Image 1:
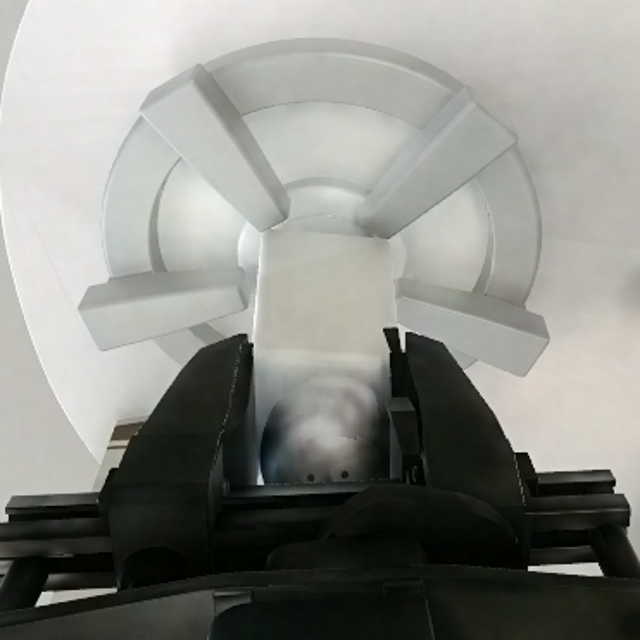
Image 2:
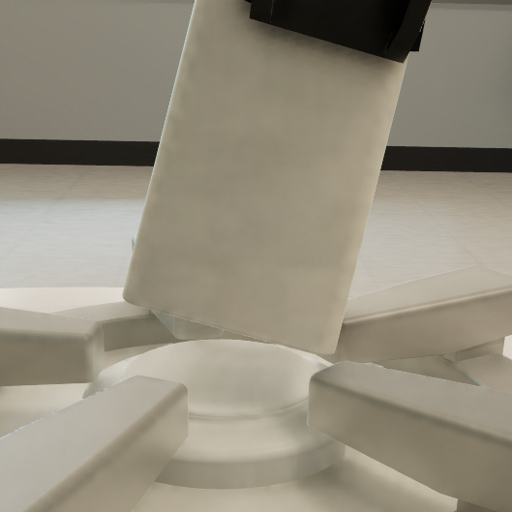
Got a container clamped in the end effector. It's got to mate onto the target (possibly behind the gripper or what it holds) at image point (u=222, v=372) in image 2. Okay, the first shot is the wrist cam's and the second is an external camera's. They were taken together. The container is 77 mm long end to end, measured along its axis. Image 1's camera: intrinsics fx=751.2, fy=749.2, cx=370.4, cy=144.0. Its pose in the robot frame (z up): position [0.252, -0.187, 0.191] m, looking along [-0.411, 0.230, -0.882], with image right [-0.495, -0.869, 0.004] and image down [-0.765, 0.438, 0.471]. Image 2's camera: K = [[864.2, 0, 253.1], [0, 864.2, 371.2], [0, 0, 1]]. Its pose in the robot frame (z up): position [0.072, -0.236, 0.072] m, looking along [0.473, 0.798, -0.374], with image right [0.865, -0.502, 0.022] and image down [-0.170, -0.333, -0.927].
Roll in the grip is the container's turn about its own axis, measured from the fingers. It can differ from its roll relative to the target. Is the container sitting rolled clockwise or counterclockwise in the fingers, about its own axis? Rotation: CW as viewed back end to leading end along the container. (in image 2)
clockwise
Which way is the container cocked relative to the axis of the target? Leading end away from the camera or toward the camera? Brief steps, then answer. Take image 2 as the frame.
If it were straight, the container would be seen about 73° from end-on
It's seen about 70° from end-on
Its back end leans 73 - 70 = 3° toward the camera, so its leading end points away from the camera
Answer: away
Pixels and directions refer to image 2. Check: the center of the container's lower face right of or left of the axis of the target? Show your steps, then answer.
Leading end at [240, 296], target at [222, 372]
Gap along the axis ≈ 14.6 mm
Pushed straight on, it lands at [239, 373]
Its miss has a component of 17.3 px right
Scale that way ≈ 5.54 px/mm
Offset = 17.3 / 5.54 = 3.1 mm
Answer: right
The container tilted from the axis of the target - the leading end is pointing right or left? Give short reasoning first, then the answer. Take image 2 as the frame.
Leading end at [240, 296]
30 mm back along its center line: [283, 123]
If it were straight, that would be at [243, 116]
The difference has a component of 39.6 px right
At about 6.25 px/mm, that's 39.6 / 6.25 = 6.3 mm
Its back end leans asin(6.3 / 30) = 12° that way, so its leading end points left
Answer: left
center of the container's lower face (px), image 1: [320, 291]
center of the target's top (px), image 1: [321, 267]
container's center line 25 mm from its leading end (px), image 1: [320, 339]
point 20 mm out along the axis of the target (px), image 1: [317, 313]
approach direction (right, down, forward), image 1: [0.00, -0.47, 0.88]
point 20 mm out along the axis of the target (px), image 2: [222, 264]
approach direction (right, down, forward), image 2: [-0.02, 0.93, 0.37]
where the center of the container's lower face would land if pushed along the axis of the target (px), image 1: [323, 259]
